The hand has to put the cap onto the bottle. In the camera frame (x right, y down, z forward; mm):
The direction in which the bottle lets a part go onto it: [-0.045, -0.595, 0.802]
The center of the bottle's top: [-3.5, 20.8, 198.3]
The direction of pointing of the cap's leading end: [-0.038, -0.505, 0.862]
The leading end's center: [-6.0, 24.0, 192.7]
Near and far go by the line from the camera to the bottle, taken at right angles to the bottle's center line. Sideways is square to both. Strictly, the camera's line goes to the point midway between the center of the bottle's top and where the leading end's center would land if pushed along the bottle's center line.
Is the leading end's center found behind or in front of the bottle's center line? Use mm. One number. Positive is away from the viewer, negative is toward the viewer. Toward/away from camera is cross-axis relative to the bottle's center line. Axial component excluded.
-0.9
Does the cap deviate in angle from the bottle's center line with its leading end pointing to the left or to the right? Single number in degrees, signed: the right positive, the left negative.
0
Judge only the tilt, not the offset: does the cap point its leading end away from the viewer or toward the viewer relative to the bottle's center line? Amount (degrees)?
away, 6°
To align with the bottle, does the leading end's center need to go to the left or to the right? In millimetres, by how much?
right, 2.8 mm
